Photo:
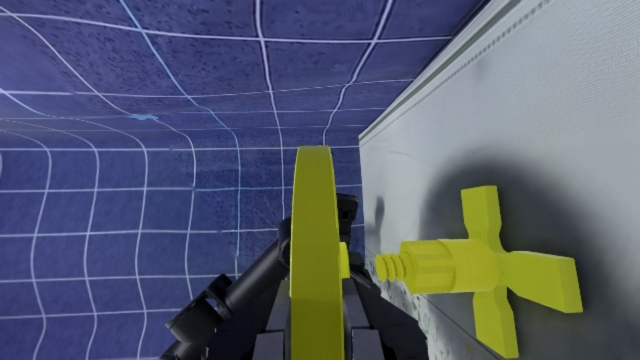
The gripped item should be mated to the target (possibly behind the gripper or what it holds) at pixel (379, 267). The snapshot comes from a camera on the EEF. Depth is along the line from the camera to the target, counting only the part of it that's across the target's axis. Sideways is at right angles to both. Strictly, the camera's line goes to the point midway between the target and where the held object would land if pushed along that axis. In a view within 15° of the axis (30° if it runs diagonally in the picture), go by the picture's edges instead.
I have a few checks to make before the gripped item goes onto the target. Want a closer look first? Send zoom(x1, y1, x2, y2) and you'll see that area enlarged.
zoom(290, 200, 420, 330)
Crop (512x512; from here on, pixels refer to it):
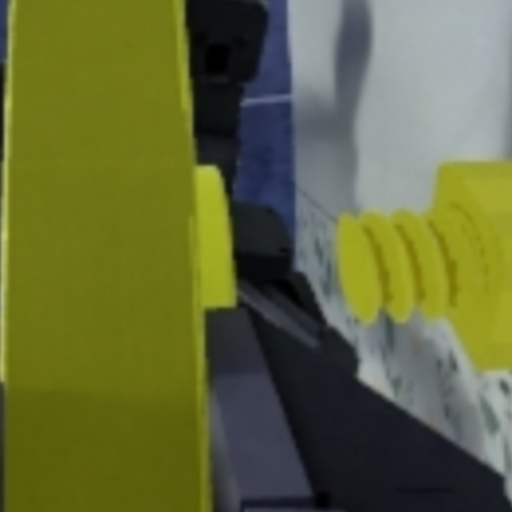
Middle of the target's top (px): (351, 265)
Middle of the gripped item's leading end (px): (221, 271)
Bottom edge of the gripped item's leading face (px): (228, 385)
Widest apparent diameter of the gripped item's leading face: 221 px
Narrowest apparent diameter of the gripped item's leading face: 23 px
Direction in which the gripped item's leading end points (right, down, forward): [1.00, -0.02, 0.02]
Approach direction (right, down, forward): [1.00, -0.01, 0.08]
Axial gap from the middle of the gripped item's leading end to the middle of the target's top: 0.0274 m
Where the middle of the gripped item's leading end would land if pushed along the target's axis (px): (355, 266)
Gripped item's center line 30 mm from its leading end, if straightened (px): (71, 277)
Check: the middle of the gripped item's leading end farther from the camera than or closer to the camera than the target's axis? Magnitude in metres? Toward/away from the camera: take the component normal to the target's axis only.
Can't tell exactly from this view: somewhere between 0.0090 m closer and 0.0020 m farther. I'd look again from closer, or from another side.
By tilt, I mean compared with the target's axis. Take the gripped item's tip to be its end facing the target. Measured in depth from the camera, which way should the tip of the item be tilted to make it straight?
Away from the camera
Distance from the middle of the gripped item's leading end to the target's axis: 0.0026 m
